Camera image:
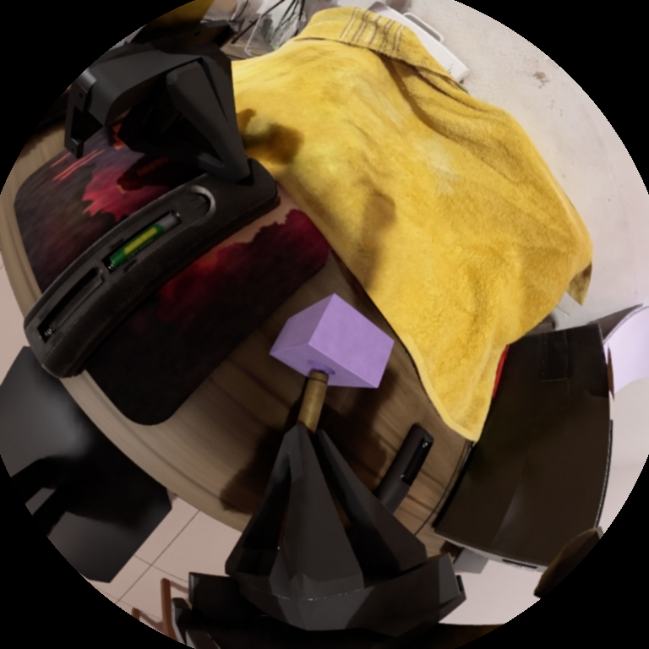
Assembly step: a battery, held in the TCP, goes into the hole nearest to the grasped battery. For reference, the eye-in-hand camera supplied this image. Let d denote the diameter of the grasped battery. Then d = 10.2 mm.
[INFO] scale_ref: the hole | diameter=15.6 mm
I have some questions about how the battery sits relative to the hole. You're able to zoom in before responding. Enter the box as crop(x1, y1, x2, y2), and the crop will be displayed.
crop(260, 350, 360, 450)
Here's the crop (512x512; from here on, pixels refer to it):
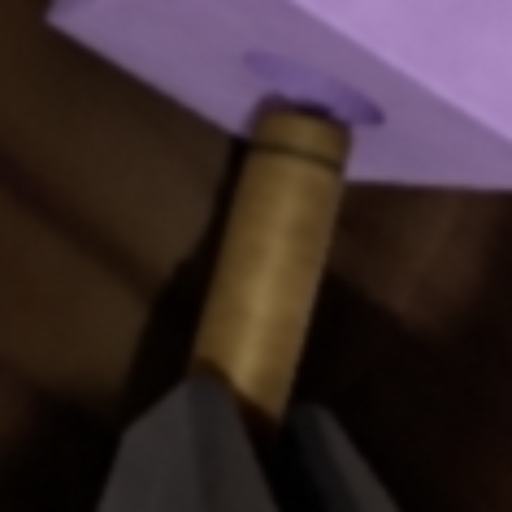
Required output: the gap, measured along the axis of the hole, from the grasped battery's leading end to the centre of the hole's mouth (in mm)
1.3
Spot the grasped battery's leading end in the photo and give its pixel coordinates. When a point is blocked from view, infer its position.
[309, 113]
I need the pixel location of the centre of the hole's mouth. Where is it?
[313, 89]
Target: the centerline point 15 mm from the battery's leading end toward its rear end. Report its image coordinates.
[272, 251]
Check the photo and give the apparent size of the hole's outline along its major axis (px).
156
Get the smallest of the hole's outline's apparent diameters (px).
39
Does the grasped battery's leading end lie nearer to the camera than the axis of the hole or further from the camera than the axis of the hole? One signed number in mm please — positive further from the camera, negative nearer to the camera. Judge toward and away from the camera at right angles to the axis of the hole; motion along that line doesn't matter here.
4.9
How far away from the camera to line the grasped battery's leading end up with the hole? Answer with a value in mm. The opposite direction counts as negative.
-4.9
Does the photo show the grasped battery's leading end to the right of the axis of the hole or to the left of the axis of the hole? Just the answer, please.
Right
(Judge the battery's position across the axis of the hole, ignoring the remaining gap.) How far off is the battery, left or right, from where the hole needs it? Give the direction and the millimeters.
0.7 mm right
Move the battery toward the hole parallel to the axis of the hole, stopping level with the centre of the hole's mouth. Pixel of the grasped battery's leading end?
[314, 103]
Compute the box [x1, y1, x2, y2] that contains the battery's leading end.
[262, 97, 356, 129]
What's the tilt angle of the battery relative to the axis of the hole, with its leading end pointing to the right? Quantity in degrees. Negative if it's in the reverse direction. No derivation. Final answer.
-10
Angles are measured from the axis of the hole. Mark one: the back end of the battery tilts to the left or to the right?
right
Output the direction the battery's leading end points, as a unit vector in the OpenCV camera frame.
[0.24, -0.88, 0.41]
